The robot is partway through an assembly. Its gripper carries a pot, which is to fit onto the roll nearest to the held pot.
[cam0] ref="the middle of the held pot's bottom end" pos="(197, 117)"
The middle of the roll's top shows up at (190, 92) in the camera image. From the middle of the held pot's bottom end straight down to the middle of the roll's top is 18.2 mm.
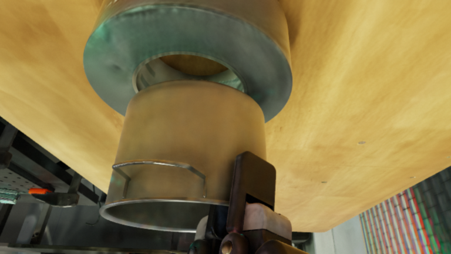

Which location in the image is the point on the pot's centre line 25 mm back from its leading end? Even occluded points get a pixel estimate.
(194, 151)
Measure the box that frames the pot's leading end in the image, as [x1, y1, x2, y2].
[130, 76, 261, 144]
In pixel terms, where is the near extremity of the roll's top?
(198, 7)
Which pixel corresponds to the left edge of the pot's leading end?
(130, 110)
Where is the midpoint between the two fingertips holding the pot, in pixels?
(246, 164)
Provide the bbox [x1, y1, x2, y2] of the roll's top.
[82, 5, 292, 137]
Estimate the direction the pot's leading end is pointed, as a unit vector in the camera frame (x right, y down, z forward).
[0.02, -0.88, 0.47]
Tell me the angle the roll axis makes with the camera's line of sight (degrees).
54 deg
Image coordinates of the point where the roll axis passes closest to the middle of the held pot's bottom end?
(187, 114)
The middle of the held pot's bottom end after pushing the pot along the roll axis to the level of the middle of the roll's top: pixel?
(199, 95)
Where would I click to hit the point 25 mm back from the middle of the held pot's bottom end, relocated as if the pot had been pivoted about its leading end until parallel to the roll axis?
(193, 150)
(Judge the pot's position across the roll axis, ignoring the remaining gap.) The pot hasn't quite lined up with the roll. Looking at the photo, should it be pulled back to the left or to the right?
It should be pulled back to the left.
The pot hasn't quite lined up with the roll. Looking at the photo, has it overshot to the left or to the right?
It has overshot to the right.
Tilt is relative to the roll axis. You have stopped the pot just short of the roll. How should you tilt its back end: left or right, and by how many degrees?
Left, 2°
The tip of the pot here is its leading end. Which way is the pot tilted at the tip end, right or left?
Left
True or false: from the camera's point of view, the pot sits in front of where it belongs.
False
